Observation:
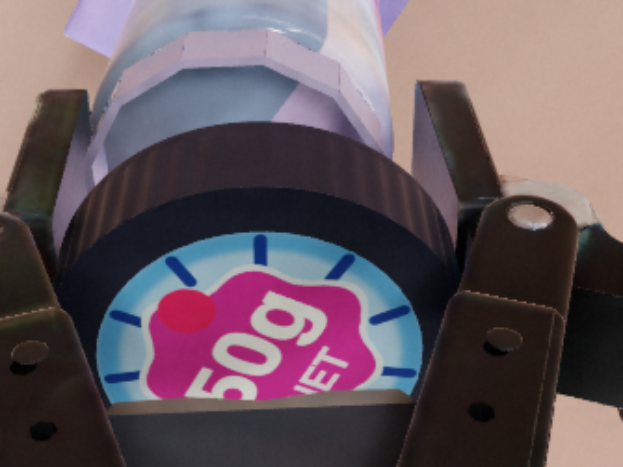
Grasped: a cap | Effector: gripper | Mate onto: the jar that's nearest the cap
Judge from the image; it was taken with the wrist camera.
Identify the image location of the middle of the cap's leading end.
(258, 287)

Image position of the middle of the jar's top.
(236, 192)

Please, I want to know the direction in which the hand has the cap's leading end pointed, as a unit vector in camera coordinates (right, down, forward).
[-0.04, -0.55, 0.83]

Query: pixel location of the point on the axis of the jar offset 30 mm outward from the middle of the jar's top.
(219, 317)

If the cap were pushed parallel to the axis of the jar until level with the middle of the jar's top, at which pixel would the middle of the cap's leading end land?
(266, 191)

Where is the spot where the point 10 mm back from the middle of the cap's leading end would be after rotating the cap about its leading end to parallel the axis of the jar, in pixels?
(254, 335)

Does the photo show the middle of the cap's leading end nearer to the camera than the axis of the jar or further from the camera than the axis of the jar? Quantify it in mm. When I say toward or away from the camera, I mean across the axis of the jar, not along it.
nearer, 0.7 mm

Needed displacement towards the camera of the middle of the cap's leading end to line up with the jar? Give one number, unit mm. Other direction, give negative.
-0.7

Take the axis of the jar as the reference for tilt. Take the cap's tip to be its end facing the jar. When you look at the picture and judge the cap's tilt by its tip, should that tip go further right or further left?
The tip should go further right.

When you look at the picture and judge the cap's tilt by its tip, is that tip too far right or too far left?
The tip is too far left.

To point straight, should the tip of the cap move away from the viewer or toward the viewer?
away

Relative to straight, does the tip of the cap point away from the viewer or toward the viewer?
toward
